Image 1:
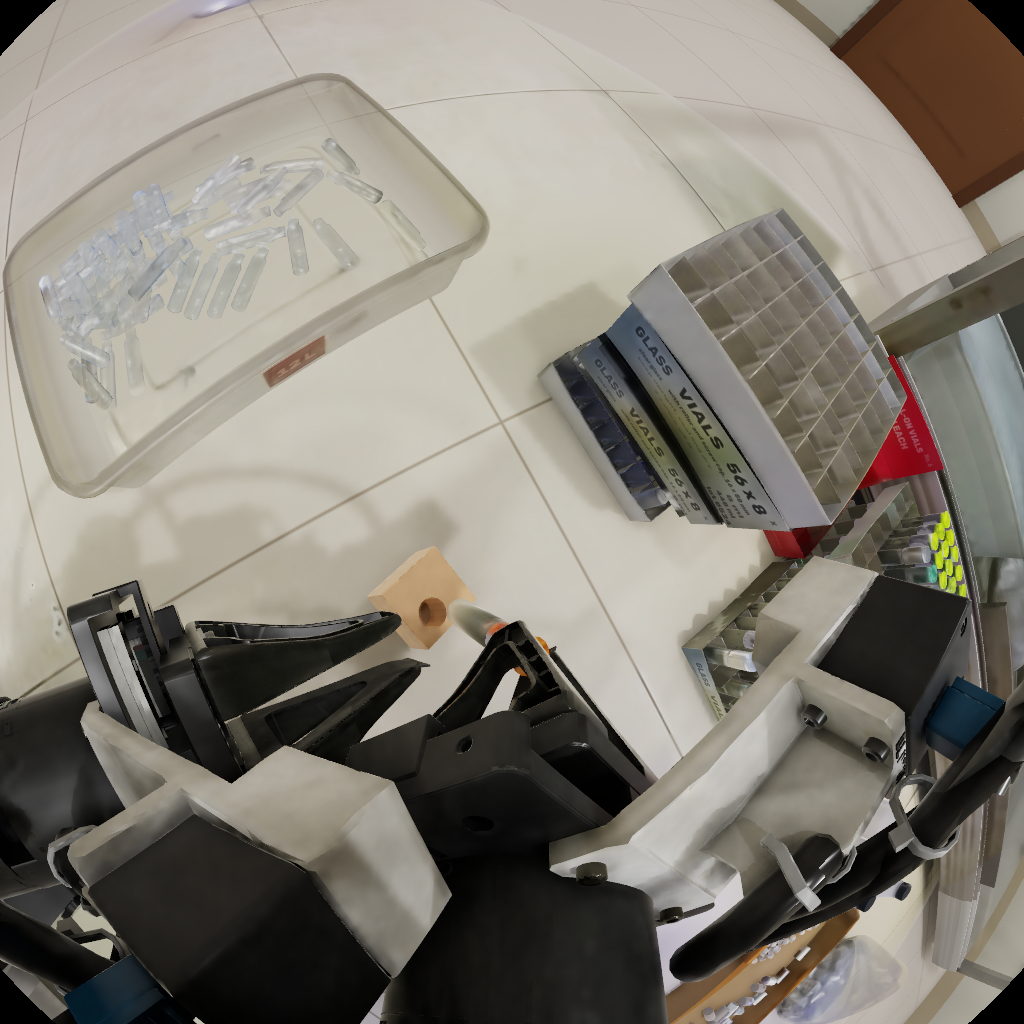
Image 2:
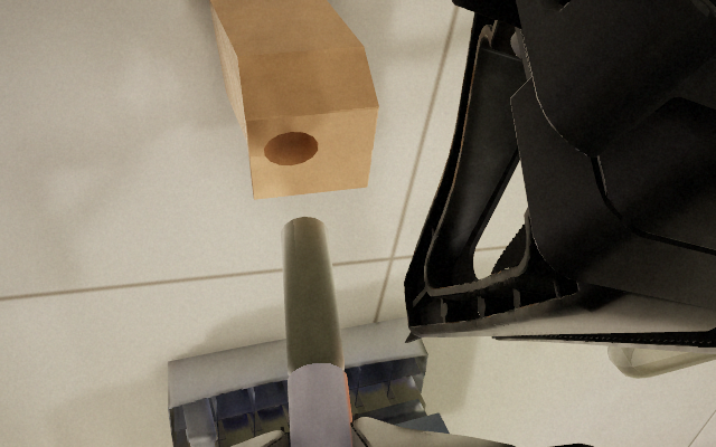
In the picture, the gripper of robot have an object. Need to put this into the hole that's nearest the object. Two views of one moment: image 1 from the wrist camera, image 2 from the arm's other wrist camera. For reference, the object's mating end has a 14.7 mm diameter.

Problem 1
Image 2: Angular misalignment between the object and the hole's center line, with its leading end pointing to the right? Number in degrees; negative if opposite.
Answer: 2.9

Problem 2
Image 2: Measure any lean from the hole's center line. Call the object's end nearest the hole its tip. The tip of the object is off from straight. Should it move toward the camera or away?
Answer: toward

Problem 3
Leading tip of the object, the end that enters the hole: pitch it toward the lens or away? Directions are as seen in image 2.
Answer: Toward the lens

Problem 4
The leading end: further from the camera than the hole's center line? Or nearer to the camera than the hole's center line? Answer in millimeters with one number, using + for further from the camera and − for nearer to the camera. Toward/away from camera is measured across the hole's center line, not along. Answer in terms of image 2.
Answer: 0
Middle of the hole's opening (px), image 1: [432, 612]
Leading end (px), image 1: [459, 611]
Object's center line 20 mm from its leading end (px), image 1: [472, 620]
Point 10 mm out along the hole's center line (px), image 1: [440, 612]
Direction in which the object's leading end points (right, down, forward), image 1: [-0.43, -0.02, 0.90]
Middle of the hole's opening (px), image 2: [291, 149]
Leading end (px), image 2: [304, 232]
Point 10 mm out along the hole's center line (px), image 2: [295, 173]
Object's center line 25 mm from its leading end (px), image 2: [309, 293]
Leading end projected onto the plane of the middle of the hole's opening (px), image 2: [290, 148]
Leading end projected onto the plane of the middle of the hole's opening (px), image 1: [432, 613]
